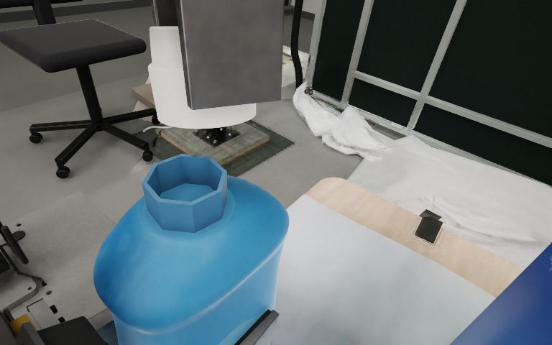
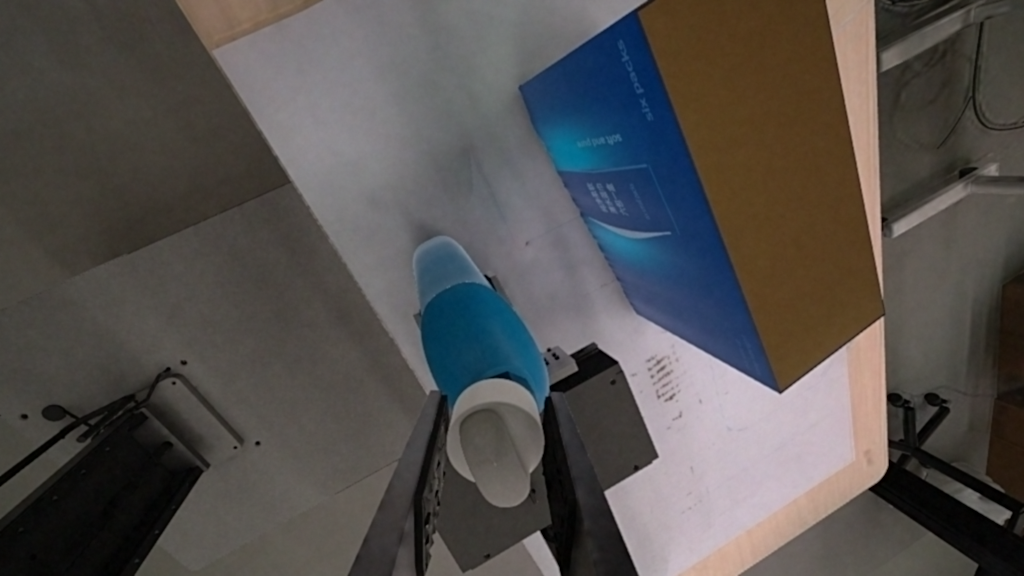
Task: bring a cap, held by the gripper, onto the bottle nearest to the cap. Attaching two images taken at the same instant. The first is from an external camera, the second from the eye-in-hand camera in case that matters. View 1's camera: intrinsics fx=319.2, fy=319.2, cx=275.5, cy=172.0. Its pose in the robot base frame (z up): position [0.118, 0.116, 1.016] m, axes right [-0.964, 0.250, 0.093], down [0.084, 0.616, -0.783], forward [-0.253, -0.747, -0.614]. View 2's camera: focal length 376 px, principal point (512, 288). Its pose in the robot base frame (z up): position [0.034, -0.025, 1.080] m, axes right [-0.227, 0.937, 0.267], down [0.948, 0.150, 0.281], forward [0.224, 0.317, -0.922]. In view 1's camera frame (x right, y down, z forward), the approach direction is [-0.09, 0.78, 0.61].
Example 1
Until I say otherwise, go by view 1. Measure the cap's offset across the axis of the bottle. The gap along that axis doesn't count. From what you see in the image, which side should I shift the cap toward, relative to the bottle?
The left

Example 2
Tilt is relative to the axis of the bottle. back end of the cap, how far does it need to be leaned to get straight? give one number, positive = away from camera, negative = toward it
-13°

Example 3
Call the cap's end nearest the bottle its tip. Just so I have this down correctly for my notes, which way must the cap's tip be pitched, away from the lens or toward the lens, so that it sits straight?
Away

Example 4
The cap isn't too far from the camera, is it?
Yes, it is.

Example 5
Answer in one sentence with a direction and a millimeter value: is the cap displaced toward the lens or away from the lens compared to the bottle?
It is displaced 13 mm away from the lens.

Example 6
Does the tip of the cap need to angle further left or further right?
Further left

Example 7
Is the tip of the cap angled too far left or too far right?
Too far right

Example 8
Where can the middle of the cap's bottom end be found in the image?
(208, 113)

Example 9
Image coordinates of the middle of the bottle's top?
(186, 176)

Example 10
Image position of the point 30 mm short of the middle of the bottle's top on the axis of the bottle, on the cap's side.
(177, 89)

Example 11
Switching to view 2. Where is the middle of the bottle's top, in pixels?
(510, 413)

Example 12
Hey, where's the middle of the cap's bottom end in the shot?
(495, 417)

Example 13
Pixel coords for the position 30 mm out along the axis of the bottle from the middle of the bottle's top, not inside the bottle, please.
(533, 464)

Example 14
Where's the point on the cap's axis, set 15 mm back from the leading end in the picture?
(495, 444)

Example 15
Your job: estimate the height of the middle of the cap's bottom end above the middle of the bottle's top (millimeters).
16

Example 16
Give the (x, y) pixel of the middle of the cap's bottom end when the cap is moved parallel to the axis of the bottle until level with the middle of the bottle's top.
(486, 393)

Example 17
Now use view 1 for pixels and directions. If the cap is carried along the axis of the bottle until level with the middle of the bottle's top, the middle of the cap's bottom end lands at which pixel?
(209, 153)

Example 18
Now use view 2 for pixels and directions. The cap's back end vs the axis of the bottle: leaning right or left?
left

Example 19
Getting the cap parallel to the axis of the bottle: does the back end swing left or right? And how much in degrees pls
12° right

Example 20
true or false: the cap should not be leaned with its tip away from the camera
true

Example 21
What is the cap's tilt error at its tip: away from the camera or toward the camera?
The tip is off by 6° away from the camera.
